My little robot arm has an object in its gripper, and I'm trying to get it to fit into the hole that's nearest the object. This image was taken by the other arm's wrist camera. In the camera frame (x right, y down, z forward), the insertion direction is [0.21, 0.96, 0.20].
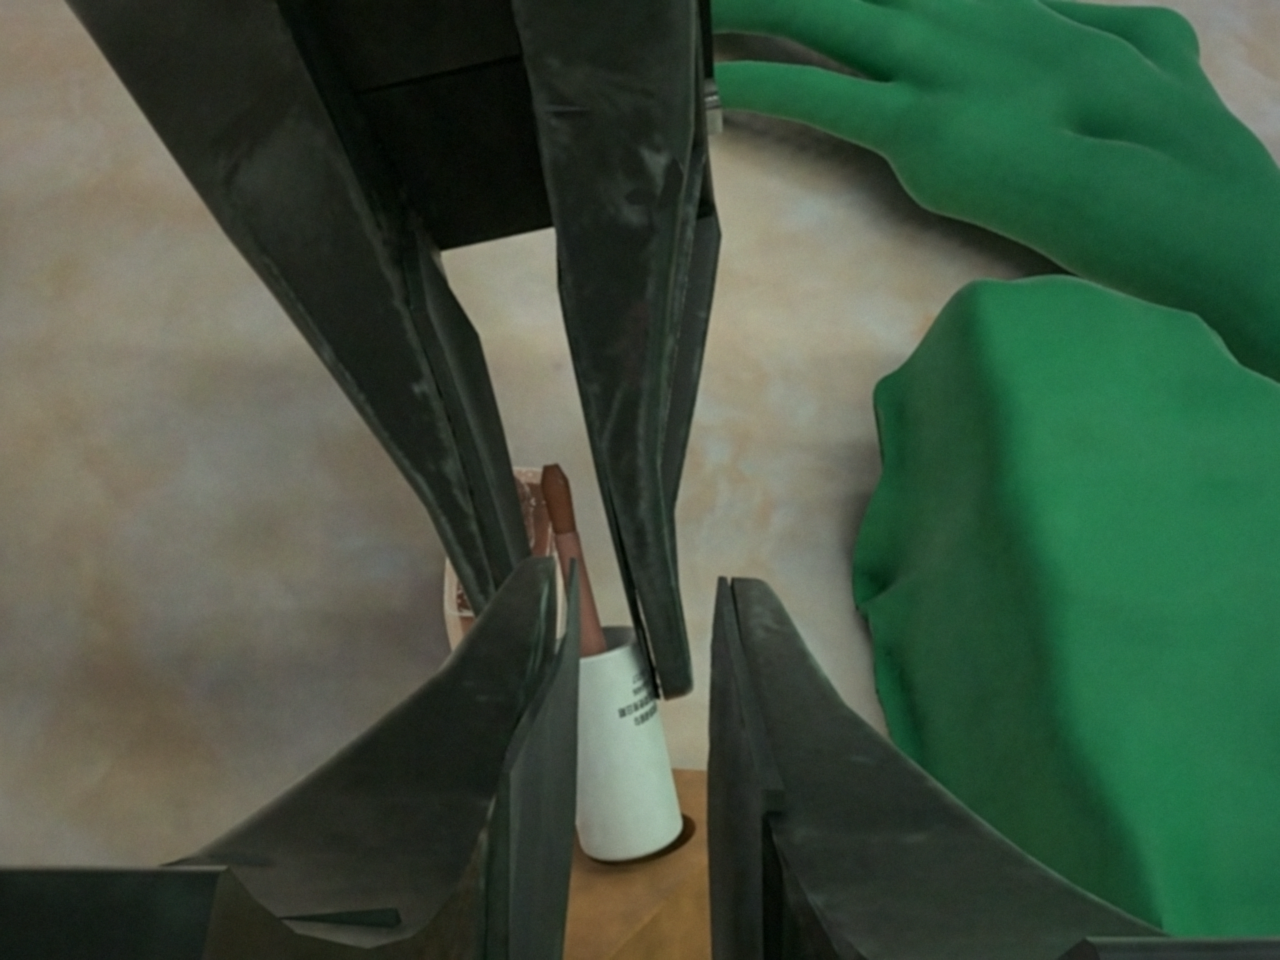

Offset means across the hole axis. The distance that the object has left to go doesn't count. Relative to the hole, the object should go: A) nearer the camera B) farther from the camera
B
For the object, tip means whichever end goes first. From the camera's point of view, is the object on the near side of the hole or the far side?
The near side.
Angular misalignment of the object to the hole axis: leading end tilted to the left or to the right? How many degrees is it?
Left, 1°
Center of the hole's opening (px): [640, 837]
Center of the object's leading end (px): [632, 838]
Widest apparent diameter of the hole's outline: 114 px
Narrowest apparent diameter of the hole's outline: 49 px
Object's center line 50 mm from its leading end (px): [562, 519]
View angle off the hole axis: 65°
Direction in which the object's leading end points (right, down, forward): [0.20, 0.96, 0.19]
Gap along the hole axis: 2 mm
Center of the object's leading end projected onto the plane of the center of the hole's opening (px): [635, 851]
